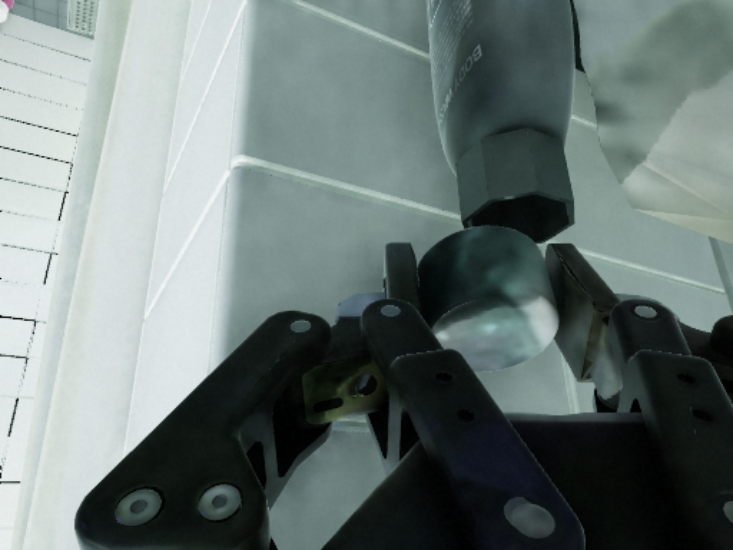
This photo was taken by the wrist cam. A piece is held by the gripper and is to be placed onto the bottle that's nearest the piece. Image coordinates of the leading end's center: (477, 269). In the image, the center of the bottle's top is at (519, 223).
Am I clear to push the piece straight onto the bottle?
Not yet. Swing the piece's tail end 4° left and 16° farther from the camera, pivoting on its leading end. Shift the piece 12.8 mm right and 6.8 mm closer to the camera. Then slide it straight on.
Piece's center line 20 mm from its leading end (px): (488, 326)
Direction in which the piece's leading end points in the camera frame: [-0.01, -0.75, 0.66]
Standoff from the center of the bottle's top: 9.1 mm
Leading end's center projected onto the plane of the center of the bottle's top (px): (474, 240)
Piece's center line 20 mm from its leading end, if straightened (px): (485, 336)
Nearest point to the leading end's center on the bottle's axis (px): (523, 252)
